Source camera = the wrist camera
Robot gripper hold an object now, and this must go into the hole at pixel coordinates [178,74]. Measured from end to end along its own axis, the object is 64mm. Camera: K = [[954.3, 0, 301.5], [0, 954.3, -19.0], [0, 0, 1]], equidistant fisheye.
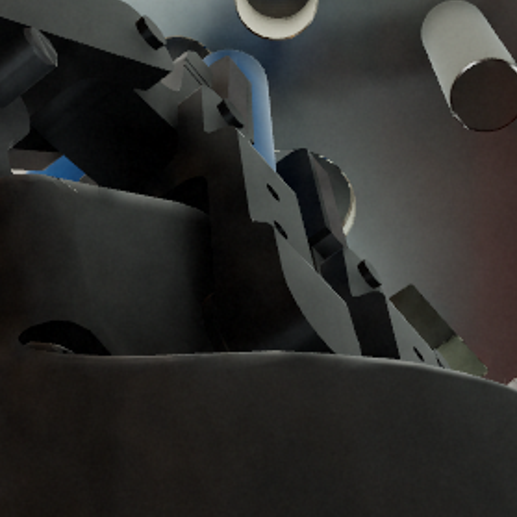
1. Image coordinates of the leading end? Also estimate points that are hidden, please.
(229, 84)

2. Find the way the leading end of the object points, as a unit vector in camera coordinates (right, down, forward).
[-0.06, -0.22, 0.97]

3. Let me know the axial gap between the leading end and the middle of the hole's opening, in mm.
1.3 mm

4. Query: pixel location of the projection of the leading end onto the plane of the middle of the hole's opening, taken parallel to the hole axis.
(229, 83)

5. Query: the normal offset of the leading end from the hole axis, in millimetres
12.4 mm
